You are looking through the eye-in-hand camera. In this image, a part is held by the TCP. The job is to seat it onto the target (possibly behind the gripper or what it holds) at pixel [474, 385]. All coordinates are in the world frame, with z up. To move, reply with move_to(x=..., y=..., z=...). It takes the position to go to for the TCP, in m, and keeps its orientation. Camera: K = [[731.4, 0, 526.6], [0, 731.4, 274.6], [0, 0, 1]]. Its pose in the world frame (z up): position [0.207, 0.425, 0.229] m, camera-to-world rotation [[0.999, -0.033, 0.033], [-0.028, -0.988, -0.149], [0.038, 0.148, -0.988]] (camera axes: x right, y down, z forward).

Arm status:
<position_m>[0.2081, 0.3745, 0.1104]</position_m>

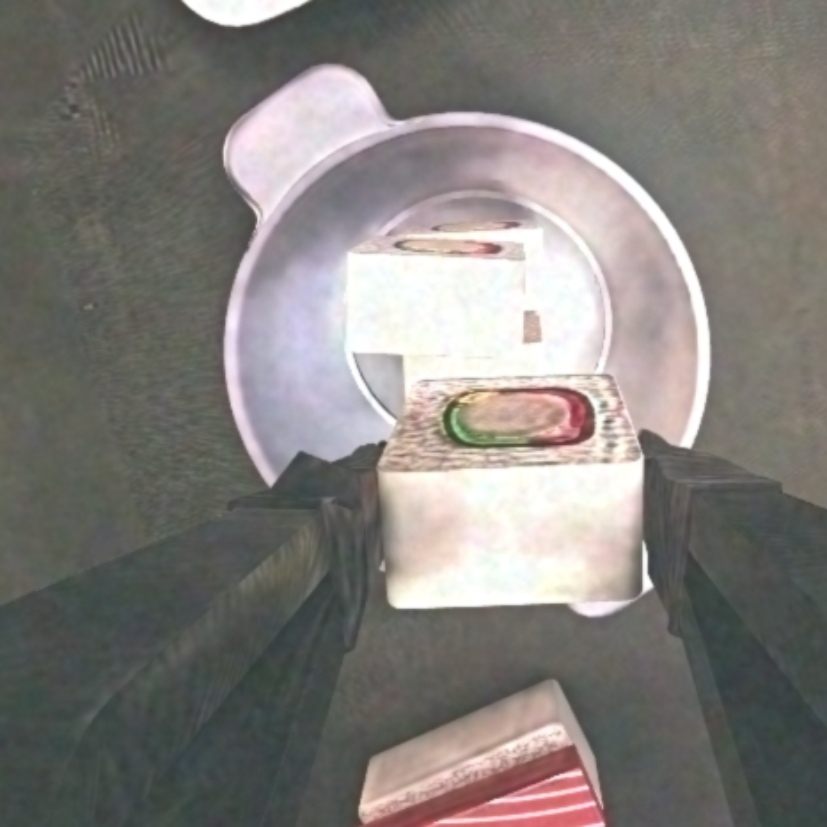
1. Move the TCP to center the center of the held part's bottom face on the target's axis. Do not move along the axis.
move_to(x=0.1982, y=0.3670, z=0.1104)
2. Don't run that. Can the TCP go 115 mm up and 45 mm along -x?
move_to(x=0.1631, y=0.3745, z=0.2254)
